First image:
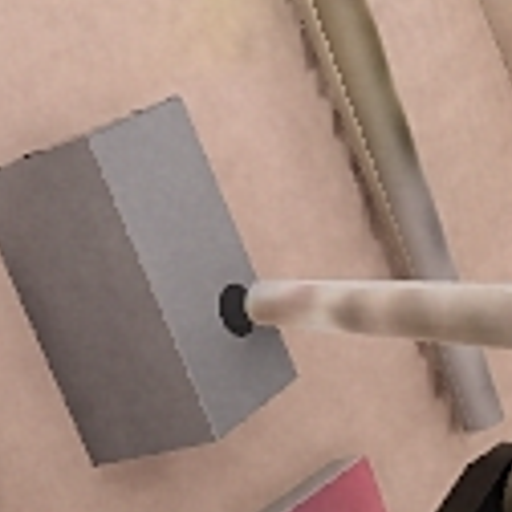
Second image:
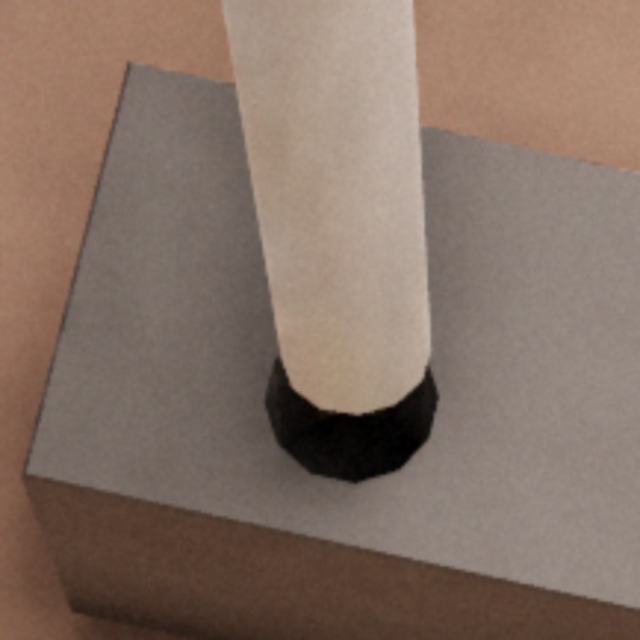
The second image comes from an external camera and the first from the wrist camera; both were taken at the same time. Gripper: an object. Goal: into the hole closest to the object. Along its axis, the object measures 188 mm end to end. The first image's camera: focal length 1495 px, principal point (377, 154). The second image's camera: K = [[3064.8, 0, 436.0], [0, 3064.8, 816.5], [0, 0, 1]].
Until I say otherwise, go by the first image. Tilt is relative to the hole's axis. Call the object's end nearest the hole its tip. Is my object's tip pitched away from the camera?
Yes.
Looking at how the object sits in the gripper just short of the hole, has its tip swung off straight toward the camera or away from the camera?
Its tip has swung 15° away from the camera.
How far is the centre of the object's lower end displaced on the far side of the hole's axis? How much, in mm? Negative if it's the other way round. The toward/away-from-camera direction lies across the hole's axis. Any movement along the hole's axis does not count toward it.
-1
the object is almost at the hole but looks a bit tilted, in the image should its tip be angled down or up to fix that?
its tip should be angled down.
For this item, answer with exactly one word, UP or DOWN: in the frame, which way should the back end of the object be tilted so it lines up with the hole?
UP
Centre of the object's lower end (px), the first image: (264, 302)
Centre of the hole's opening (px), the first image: (237, 309)
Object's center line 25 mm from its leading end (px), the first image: (352, 307)
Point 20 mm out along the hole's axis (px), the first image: (320, 287)
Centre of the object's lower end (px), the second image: (356, 353)
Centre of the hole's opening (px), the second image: (351, 399)
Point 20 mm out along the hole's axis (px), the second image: (350, 280)
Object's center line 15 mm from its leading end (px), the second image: (337, 182)
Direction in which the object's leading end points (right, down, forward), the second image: [0.04, 0.47, 0.88]
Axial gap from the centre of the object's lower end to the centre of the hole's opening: 7 mm
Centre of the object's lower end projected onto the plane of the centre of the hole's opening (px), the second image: (356, 392)
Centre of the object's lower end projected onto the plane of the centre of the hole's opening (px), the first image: (236, 310)
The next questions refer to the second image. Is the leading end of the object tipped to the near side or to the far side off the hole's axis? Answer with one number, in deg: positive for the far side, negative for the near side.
-18
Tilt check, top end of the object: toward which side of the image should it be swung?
Right
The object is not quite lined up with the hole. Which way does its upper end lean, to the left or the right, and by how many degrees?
To the left, 3°
